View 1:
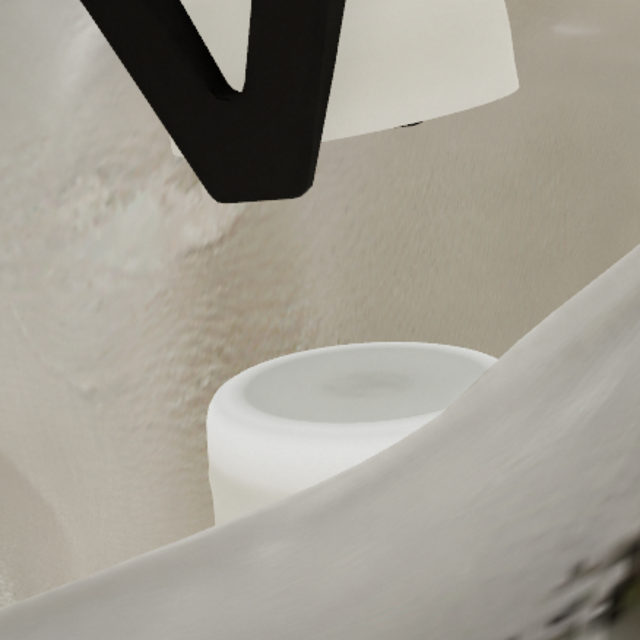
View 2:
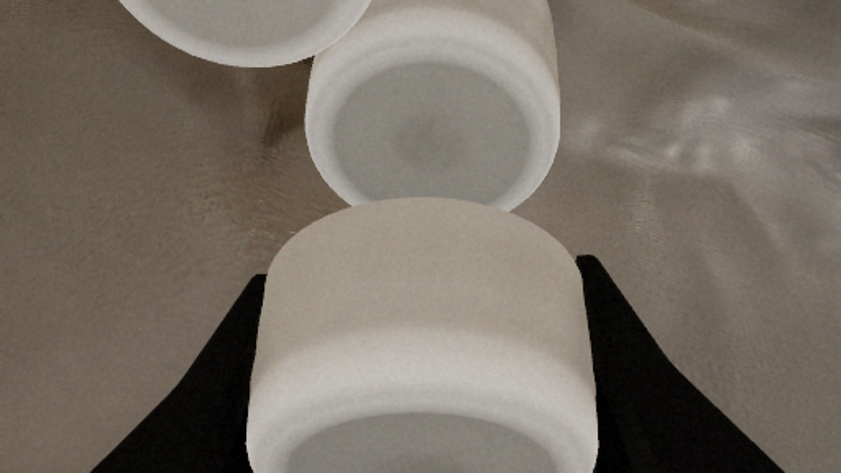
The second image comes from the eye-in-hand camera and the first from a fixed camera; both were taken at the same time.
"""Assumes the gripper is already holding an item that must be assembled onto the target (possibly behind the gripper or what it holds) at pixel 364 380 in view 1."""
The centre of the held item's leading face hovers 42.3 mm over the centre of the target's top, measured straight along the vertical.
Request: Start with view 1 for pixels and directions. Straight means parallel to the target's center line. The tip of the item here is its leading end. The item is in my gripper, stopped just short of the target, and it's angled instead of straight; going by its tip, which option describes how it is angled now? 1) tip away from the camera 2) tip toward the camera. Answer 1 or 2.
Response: 2
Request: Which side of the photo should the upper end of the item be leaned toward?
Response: The right.
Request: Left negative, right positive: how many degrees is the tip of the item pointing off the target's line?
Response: 6°
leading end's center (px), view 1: (344, 118)
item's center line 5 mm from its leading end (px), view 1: (338, 85)
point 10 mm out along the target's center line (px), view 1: (360, 321)
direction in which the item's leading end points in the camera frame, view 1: [0.19, 0.95, 0.25]
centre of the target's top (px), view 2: (432, 147)
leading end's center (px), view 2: (424, 303)
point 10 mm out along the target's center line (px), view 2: (431, 179)
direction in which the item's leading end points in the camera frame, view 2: [0.01, -0.77, 0.64]
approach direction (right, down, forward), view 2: [0.04, -0.69, 0.72]
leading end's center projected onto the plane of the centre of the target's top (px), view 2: (431, 147)
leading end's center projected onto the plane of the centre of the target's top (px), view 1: (364, 380)
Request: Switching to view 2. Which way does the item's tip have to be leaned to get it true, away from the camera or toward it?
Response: Away
